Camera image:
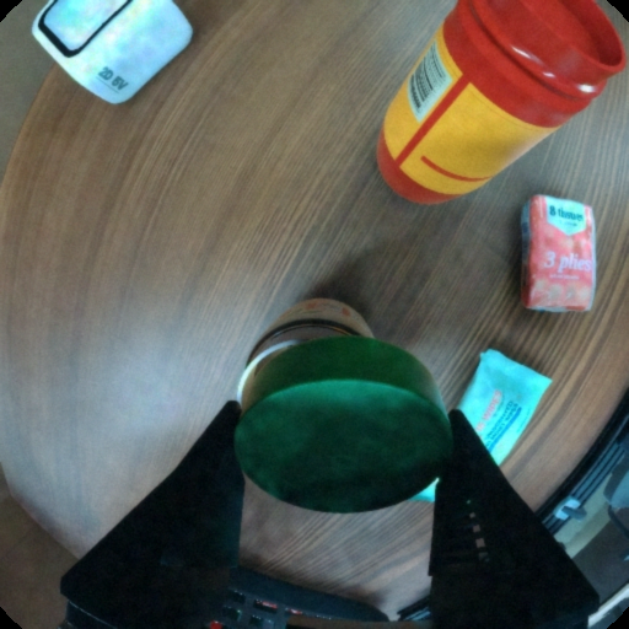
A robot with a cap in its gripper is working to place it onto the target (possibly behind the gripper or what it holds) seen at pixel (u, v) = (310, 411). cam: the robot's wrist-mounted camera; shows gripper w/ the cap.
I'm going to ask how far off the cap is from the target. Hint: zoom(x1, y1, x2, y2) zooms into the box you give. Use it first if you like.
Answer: zoom(130, 200, 520, 590)
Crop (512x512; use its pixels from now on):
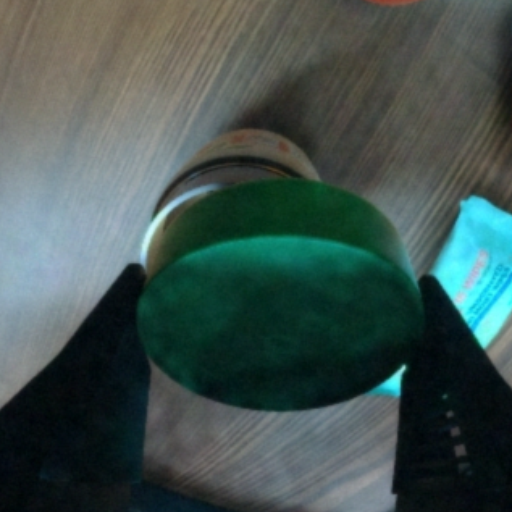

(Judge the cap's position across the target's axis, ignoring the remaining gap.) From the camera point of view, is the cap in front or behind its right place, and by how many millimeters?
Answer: In front, 4.5 mm

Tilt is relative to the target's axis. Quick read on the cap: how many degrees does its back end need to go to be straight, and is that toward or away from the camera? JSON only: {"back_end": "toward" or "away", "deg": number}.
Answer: {"back_end": "toward", "deg": 14}

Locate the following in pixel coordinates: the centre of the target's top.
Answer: [236, 277]

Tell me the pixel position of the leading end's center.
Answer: [280, 288]

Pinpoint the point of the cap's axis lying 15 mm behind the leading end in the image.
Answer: [280, 333]

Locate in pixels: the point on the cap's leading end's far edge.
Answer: [270, 359]

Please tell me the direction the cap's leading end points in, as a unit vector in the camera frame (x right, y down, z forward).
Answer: [0.09, -0.42, 0.90]

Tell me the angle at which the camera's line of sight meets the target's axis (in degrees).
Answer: 30°

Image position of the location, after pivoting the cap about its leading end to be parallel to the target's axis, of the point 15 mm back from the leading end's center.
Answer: [281, 322]

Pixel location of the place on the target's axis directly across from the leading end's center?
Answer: [232, 299]

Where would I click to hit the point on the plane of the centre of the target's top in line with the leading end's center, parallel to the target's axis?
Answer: [280, 267]
